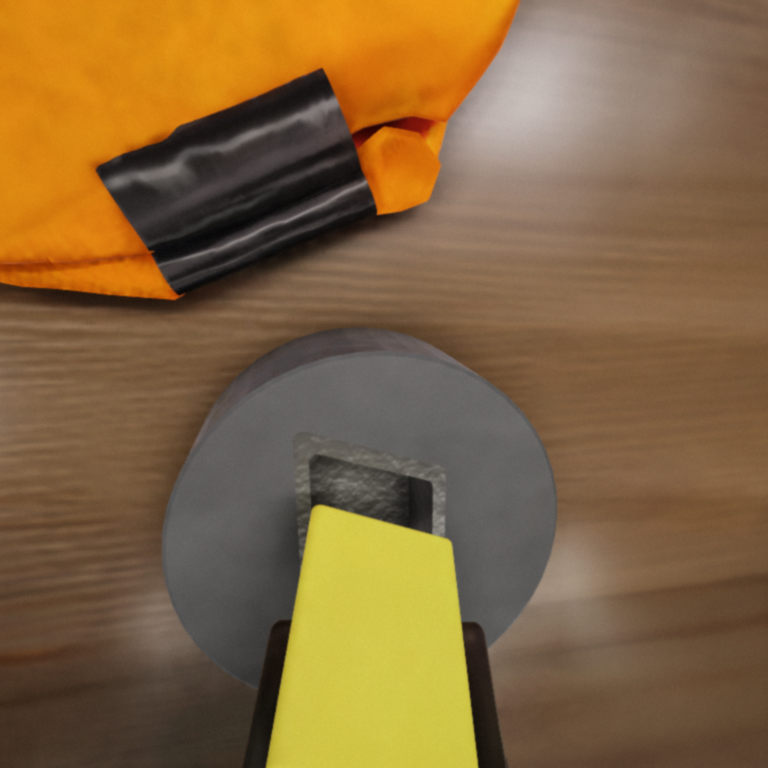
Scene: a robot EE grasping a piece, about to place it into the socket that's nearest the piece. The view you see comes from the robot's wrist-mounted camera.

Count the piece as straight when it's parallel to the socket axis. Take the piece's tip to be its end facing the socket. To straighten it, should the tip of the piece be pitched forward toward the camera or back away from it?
The tip should be pitched back away from the camera.

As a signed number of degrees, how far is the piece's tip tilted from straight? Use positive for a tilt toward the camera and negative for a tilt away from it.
+17°

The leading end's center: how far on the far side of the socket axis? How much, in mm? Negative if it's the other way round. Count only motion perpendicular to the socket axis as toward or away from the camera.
-0.3

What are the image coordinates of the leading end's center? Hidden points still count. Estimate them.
(382, 581)

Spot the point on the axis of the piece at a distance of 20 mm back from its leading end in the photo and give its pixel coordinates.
(380, 684)

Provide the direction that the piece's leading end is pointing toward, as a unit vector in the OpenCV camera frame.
[0.02, -0.57, 0.82]

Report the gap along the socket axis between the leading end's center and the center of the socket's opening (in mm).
12.6

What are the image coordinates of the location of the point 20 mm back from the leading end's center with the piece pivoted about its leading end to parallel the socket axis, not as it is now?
(404, 657)

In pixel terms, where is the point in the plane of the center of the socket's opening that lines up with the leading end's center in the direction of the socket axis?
(372, 547)

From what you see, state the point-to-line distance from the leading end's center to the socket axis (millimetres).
0.6
